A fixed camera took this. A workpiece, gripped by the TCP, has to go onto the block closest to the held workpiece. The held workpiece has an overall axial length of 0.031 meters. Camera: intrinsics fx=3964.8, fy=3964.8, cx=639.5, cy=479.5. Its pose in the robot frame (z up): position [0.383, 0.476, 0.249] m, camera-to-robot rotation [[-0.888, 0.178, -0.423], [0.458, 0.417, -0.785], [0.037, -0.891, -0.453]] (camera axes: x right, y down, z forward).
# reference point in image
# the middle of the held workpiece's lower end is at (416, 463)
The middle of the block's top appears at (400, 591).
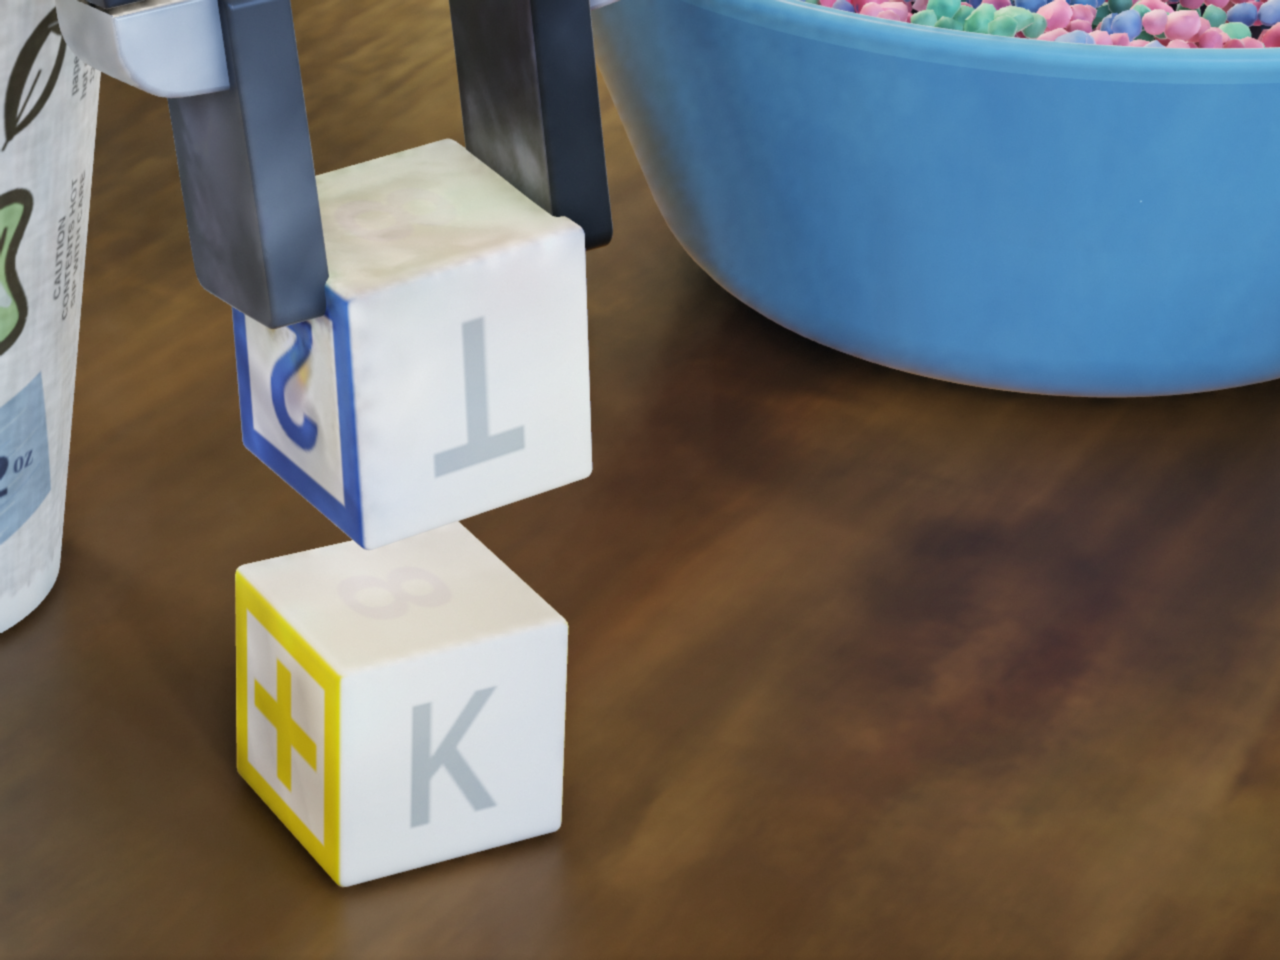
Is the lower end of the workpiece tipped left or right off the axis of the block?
right
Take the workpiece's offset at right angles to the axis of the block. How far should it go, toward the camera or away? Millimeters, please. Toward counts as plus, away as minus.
-2.1 mm
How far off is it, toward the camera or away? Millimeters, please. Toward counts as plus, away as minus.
+2.1 mm
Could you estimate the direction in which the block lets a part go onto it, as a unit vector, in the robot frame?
[0.00, 0.00, -1.00]
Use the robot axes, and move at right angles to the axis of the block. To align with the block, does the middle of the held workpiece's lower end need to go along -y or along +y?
-y
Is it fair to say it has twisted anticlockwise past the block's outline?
Yes
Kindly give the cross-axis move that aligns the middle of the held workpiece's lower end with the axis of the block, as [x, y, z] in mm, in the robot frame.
[0.7, -2.6, 0.0]
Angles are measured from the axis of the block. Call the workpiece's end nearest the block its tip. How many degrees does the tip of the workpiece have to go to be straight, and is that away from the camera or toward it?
2°, toward the camera
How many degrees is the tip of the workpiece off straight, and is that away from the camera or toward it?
2°, away from the camera
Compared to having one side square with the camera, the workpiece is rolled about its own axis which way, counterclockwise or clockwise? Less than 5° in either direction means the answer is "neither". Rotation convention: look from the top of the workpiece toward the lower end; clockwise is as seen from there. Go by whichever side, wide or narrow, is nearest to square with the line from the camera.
counterclockwise
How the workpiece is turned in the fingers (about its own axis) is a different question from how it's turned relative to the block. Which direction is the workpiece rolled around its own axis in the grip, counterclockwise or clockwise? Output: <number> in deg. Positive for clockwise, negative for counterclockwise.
-3
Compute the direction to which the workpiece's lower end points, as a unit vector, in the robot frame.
[-0.07, -0.01, -1.00]
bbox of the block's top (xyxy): [230, 512, 573, 676]
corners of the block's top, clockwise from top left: (230, 563), (456, 512), (573, 620), (340, 676)
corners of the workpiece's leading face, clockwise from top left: (237, 448), (463, 376), (598, 478), (365, 556)
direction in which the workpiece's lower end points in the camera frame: [0.02, 0.87, 0.49]
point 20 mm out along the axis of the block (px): (402, 436)
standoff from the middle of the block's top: 17.7 mm
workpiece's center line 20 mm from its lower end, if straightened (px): (418, 302)
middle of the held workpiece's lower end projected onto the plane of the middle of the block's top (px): (414, 600)
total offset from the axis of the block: 2.7 mm
